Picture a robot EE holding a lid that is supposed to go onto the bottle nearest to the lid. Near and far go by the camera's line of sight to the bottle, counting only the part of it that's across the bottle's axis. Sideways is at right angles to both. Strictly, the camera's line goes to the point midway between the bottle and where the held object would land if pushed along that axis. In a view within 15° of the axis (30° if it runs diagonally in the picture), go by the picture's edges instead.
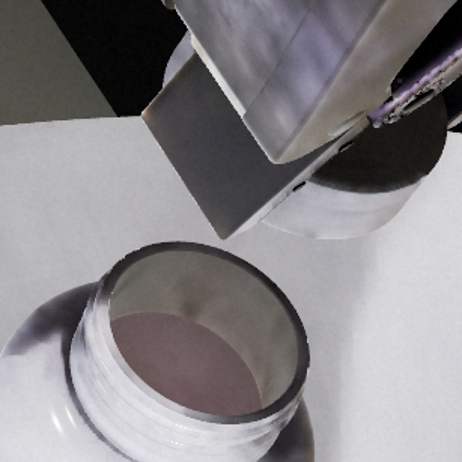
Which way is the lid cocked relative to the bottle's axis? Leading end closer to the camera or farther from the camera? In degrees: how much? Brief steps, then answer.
Leading end at (289, 124)
10 mm back along its center line: (319, 82)
If it were straight, that would be at (314, 77)
The difference has a component of 2.2 px closer to the camera
At about 4.46 px/mm, that's 2.2 / 4.46 = 0.5 mm
Its upper end leans asin(0.5 / 10) = 3° that way, so its leading end points farther from the camera
=> 3 degrees farther
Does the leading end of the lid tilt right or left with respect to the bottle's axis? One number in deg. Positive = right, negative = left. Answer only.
-6
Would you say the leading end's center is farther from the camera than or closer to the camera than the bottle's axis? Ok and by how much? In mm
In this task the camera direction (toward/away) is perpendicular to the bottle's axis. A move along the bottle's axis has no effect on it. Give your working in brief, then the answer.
Leading end at (289, 124), bottle at (204, 328)
Gap along the axis ≈ 36.4 mm
Pushed straight on, it lands at (210, 275)
Its miss has a component of 49.5 px farther from the camera
Scale that way ≈ 4.68 px/mm
Offset = 49.5 / 4.68 = 10.6 mm
=> 10.6 mm farther
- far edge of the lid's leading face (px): (332, 46)
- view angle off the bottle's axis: 41 degrees
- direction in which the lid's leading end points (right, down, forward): [-0.32, 0.62, 0.72]
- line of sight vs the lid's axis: 46 degrees
